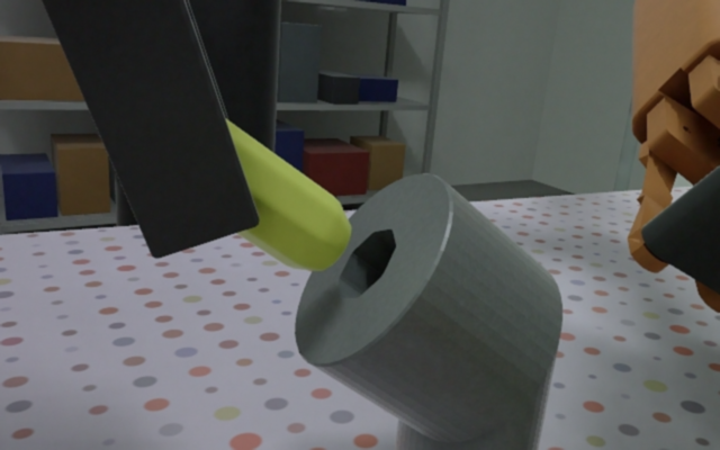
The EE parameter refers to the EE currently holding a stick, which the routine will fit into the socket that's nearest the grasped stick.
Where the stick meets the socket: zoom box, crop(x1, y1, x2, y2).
crop(240, 170, 440, 370)
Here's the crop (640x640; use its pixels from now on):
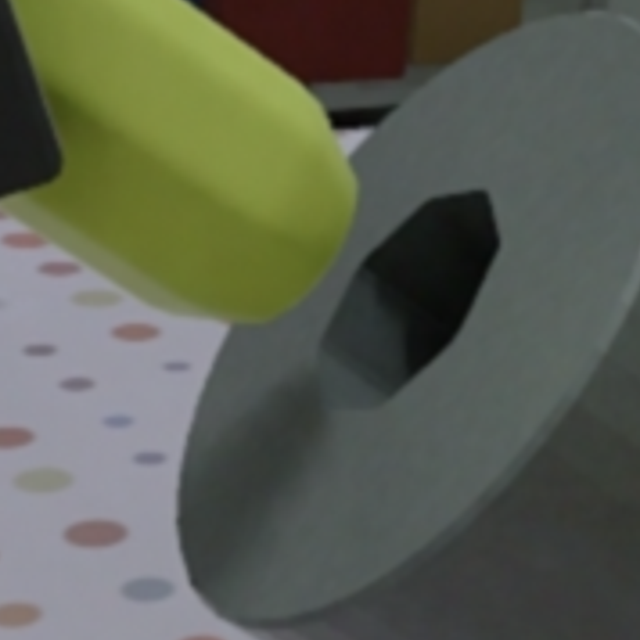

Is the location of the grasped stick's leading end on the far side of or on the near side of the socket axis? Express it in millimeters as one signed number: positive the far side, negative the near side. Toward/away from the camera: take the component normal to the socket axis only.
1.1
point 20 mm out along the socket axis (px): (197, 146)

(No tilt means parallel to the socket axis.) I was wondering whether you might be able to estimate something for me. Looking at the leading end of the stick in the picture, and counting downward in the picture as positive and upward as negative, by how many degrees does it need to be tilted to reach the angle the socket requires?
+1.7°

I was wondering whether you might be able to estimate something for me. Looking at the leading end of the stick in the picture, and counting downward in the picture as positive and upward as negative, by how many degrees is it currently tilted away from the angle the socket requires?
-1.7°
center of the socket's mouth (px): (404, 298)
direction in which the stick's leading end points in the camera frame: [0.76, 0.54, 0.34]
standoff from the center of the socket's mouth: 7.9 mm
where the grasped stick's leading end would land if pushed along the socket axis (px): (387, 310)
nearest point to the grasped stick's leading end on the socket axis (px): (325, 240)
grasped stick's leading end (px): (308, 252)

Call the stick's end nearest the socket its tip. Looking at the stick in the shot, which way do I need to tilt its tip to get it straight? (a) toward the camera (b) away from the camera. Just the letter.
b
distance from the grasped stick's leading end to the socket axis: 1.8 mm
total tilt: 4.0°
